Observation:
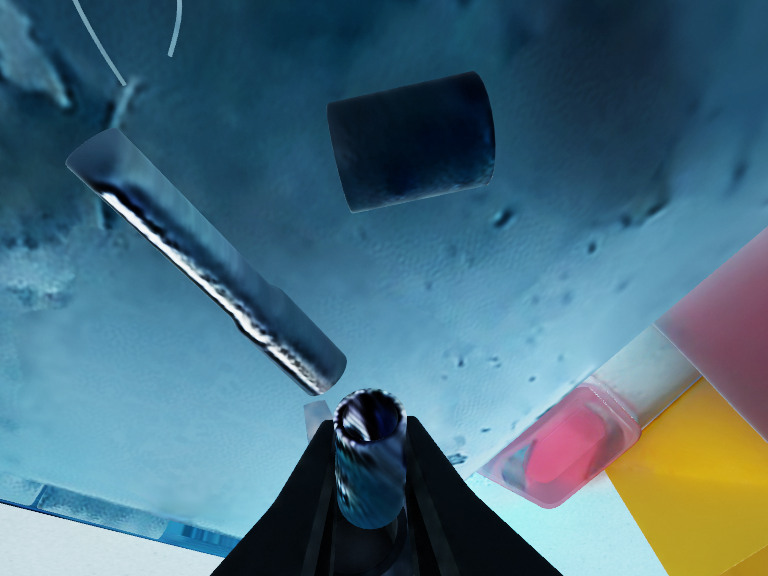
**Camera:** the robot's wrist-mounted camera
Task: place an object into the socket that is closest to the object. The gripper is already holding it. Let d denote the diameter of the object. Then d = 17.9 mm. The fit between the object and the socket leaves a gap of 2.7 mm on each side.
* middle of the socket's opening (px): (352, 523)
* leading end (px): (371, 494)
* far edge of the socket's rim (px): (352, 481)
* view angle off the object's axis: 29°
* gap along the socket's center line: 3.0 mm
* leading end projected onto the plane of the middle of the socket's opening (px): (371, 501)
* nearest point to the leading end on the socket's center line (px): (352, 516)
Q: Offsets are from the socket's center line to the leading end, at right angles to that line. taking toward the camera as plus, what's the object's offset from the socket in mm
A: -5.7 mm
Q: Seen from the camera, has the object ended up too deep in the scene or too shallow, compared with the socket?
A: Too deep
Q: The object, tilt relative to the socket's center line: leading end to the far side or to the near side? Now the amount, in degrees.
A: far side, 4°
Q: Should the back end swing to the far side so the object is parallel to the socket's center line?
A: yes
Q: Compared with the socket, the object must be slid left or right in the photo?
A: Left
